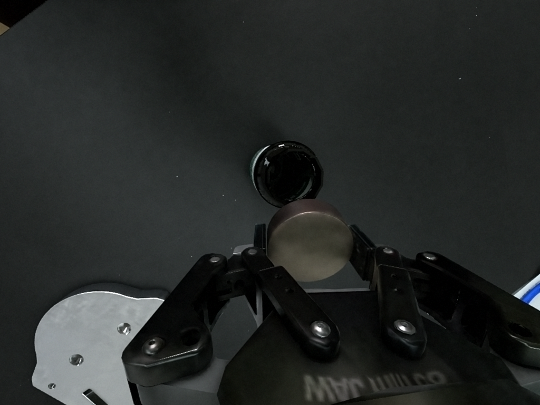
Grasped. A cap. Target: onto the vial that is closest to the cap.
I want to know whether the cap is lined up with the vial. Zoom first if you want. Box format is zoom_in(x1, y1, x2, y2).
zoom_in(170, 130, 420, 380)
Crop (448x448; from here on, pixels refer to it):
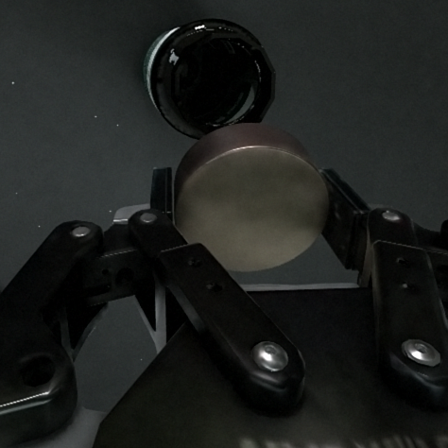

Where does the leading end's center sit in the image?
(243, 185)

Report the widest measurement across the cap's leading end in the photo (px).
141 px

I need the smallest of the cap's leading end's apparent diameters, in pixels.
115 px

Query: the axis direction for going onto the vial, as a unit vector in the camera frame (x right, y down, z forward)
[-0.15, -0.19, 0.97]

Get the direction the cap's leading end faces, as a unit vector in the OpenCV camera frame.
[-0.02, -0.46, 0.89]

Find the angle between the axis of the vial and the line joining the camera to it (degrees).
16°

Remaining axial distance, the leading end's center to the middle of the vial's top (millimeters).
36 mm

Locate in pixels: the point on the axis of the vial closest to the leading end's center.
(250, 94)

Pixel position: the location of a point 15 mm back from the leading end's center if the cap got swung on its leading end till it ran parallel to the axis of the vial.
(256, 198)

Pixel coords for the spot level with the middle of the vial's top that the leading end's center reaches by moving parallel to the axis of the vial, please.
(221, 161)

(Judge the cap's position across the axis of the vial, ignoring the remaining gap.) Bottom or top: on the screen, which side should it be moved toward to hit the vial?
top

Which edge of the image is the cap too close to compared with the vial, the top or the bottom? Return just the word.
bottom

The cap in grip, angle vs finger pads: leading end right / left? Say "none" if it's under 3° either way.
none

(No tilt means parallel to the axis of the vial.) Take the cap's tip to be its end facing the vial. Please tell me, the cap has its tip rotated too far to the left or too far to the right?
Too far to the right.

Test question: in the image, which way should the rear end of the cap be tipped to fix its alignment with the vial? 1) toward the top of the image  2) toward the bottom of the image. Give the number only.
1

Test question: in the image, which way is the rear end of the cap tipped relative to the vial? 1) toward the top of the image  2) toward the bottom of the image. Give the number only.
2

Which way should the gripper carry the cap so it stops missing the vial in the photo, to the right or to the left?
It should carry it to the right.

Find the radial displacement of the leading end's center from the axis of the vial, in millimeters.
35 mm
